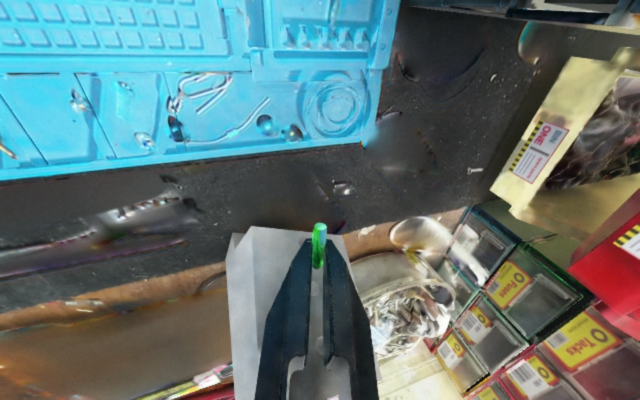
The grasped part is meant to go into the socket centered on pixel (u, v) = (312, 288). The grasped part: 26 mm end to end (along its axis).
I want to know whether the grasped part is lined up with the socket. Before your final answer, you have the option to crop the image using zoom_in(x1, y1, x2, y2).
zoom_in(250, 200, 380, 330)
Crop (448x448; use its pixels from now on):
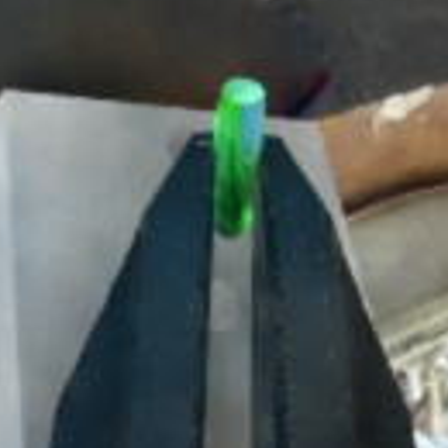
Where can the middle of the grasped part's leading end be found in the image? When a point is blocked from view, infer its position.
(229, 227)
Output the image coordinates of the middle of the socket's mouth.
(215, 304)
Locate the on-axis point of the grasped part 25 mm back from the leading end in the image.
(245, 99)
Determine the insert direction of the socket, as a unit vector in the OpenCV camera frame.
[-0.52, 0.56, 0.64]
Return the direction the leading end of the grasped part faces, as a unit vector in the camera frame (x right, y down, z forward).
[-0.10, 0.85, 0.52]
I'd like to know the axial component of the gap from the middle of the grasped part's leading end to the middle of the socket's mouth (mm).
25.5 mm
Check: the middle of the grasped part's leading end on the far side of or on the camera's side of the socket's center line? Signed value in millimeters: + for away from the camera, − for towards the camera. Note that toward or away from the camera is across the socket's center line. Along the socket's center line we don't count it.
-8.9
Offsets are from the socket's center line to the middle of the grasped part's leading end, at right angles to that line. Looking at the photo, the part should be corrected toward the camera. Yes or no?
No
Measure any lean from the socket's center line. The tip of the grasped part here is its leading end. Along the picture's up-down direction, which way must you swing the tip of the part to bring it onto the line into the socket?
Upward
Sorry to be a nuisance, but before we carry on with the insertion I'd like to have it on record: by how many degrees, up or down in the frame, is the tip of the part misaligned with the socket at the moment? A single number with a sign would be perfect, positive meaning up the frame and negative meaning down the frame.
-29.6°
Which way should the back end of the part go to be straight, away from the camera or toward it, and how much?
Away from the camera, 7.6 degrees.
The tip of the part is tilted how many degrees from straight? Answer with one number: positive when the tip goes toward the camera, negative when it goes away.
-7.6°
